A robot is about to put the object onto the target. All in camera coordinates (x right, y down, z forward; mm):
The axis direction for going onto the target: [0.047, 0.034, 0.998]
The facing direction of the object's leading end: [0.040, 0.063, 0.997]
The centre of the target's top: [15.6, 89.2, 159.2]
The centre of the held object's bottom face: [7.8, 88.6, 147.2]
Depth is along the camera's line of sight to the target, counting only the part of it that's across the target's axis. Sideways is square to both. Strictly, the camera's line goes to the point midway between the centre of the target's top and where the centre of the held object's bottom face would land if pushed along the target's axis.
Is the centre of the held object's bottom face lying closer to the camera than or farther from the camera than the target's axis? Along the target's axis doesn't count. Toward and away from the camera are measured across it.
Closer
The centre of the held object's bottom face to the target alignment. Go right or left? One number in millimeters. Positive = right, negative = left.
+7.2
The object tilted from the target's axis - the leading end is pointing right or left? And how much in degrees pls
0 degrees
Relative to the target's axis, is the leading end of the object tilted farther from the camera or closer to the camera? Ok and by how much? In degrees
Farther, 2 degrees
